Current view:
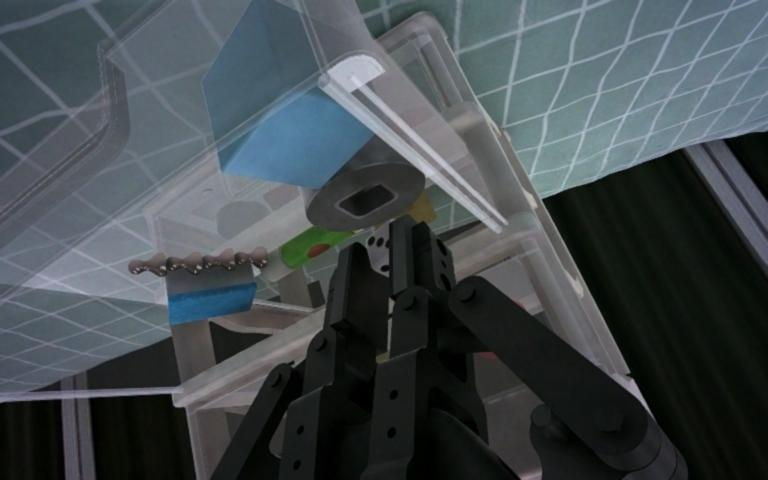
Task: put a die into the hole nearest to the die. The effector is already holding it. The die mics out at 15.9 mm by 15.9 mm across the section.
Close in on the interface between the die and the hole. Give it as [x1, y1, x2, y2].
[330, 150, 470, 290]
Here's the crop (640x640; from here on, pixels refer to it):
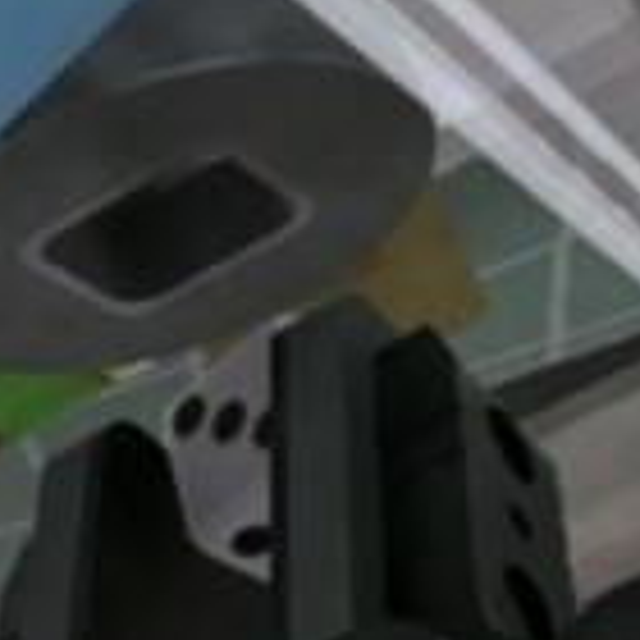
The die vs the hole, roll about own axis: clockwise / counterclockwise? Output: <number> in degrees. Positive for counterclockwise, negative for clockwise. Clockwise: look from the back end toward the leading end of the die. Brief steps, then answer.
Across its leading end, its midline runs from [214, 444] to [341, 334]
Matched to the hole, that would run from [201, 436] to [354, 344]
So it's rolled about 13° counterclockwise
=> 13
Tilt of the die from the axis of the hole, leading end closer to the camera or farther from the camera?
Farther
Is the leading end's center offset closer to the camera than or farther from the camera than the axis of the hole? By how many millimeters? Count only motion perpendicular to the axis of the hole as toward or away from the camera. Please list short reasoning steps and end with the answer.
Leading end at [277, 390], hole at [171, 232]
Gap along the axis ≈ 17.8 mm
Pushed straight in, it lands at [212, 214]
Its miss has a component of 2.4 px closer to the camera
Scale that way ≈ 5.43 px/mm
Offset = 2.4 / 5.43 = 0.4 mm
=> 0.4 mm closer
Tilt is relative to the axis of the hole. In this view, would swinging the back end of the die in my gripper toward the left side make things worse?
Yes
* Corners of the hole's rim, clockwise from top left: [27, 249], [212, 144], [307, 215], [134, 310]
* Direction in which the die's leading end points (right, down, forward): [-0.20, -0.71, 0.68]
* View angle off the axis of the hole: 62°
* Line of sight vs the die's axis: 47°
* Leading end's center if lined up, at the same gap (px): [233, 408]
